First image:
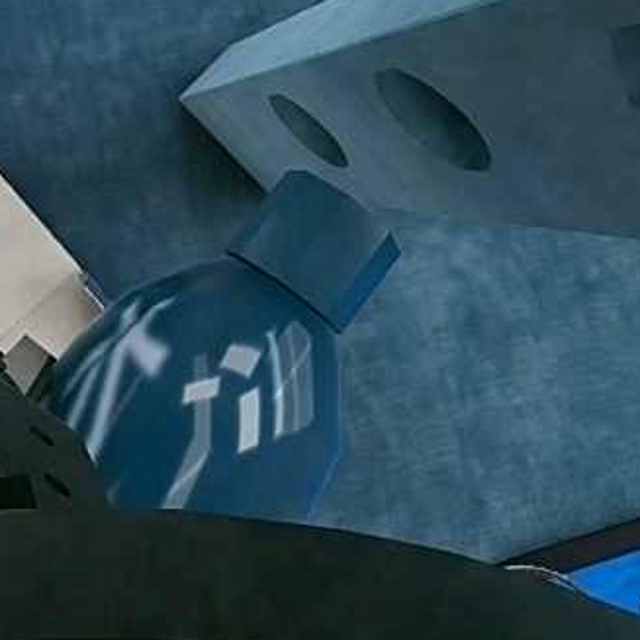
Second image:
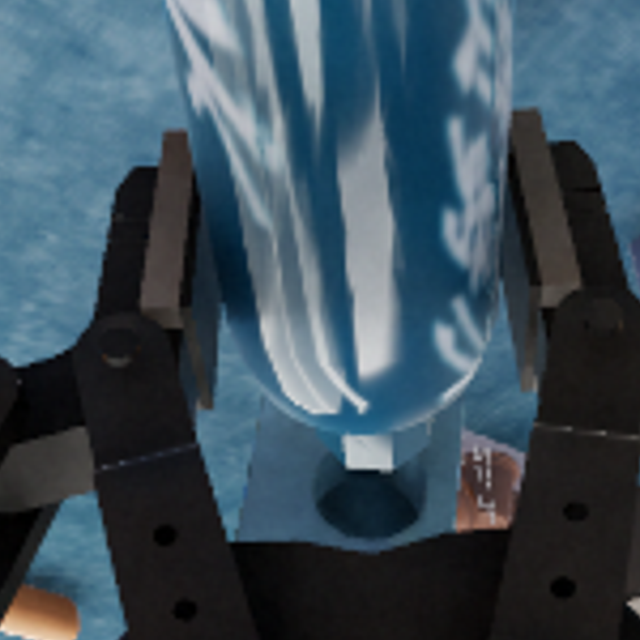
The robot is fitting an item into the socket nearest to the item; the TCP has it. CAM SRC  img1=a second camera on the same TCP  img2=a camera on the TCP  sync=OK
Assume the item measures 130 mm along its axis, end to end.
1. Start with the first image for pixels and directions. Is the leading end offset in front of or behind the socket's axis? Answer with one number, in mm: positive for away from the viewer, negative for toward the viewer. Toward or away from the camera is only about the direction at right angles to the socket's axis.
3
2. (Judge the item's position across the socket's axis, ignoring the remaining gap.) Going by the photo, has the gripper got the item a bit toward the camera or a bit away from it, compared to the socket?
A bit away from the camera, 3 mm.
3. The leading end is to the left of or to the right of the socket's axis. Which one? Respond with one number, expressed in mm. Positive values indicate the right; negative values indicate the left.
0
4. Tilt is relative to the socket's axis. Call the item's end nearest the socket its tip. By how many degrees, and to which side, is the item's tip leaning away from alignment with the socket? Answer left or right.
6 degrees, left
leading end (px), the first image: [343, 210]
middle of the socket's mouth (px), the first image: [430, 120]
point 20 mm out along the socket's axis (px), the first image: [344, 212]
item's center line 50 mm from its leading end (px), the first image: [144, 479]
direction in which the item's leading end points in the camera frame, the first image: [0.61, -0.77, 0.17]
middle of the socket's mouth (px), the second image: [370, 487]
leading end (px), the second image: [375, 421]
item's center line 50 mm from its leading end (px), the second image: [362, 251]
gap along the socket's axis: 19 mm
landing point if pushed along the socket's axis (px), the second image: [368, 471]
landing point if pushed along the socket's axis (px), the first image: [423, 124]
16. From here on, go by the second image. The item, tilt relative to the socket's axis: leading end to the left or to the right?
right
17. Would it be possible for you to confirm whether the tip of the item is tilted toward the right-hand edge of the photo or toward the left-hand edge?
It is tilted toward the right-hand edge.
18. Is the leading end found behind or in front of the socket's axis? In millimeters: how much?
behind, 3 mm
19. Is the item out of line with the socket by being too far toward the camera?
No
